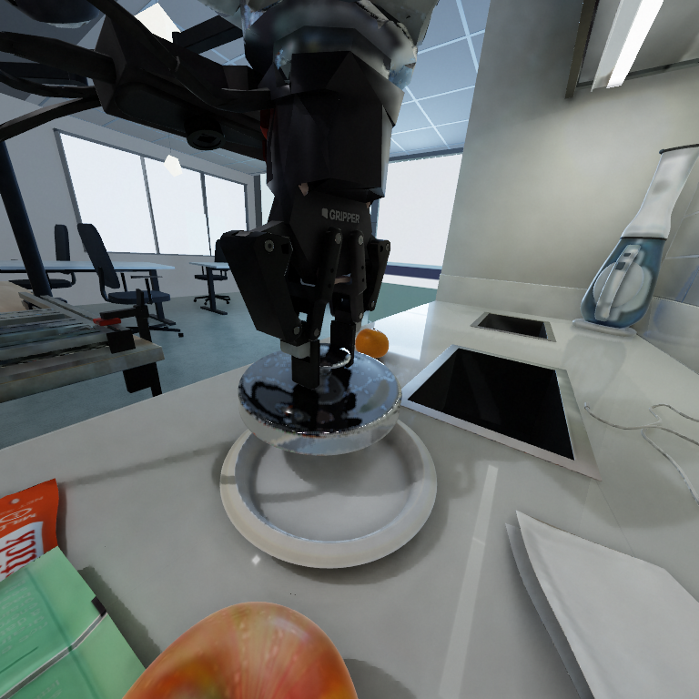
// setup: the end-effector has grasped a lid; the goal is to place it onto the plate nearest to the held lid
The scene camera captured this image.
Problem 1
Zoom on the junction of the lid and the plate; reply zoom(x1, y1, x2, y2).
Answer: zoom(150, 250, 540, 640)
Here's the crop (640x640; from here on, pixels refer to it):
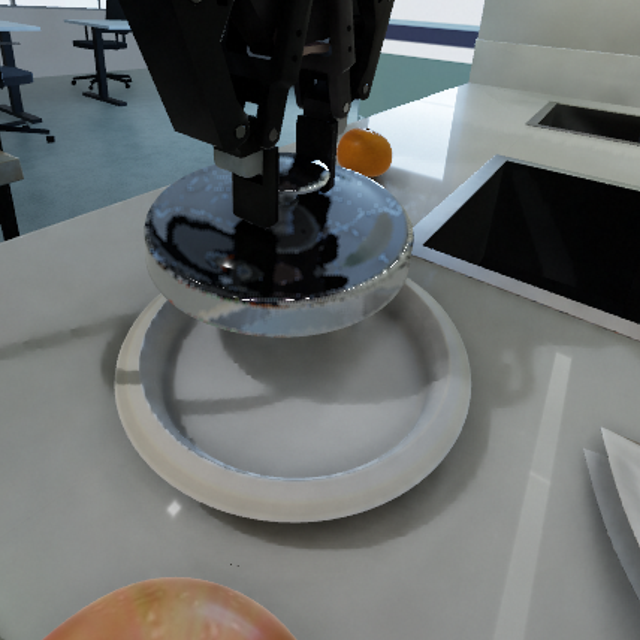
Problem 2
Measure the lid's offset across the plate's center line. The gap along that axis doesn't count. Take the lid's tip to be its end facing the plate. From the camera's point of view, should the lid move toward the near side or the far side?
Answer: Toward the near side.
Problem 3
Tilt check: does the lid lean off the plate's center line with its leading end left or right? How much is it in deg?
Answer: Left, 1.2 degrees
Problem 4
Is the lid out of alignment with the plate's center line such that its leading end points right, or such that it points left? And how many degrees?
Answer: Left, 1.2 degrees
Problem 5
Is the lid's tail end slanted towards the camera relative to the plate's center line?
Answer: Yes
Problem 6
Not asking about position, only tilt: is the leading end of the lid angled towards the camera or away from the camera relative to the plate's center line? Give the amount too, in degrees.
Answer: Away, 5.4 degrees
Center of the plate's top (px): (301, 330)
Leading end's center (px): (282, 239)
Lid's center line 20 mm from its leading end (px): (284, 205)
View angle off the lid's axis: 54.5 degrees
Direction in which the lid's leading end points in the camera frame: [-0.09, 0.90, 0.42]
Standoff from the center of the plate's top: 26 mm
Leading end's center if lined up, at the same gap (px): (303, 281)
